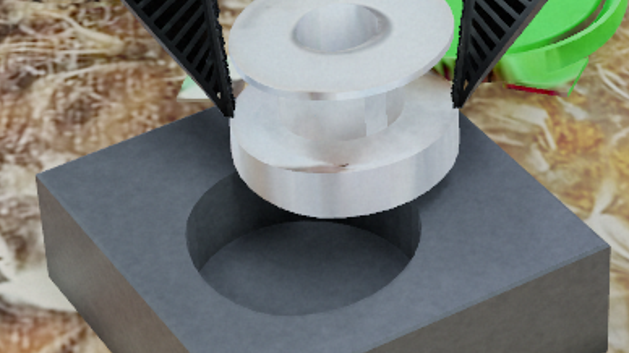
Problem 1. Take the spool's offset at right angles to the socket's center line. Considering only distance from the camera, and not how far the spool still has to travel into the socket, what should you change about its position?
Move it closer to the camera
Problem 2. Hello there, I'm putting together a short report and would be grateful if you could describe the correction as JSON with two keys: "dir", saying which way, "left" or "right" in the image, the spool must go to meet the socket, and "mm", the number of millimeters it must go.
{"dir": "left", "mm": 10}
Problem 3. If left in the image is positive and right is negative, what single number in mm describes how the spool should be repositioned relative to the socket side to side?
+10 mm
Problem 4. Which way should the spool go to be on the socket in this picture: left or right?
left
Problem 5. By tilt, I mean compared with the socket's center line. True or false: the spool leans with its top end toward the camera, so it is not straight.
False
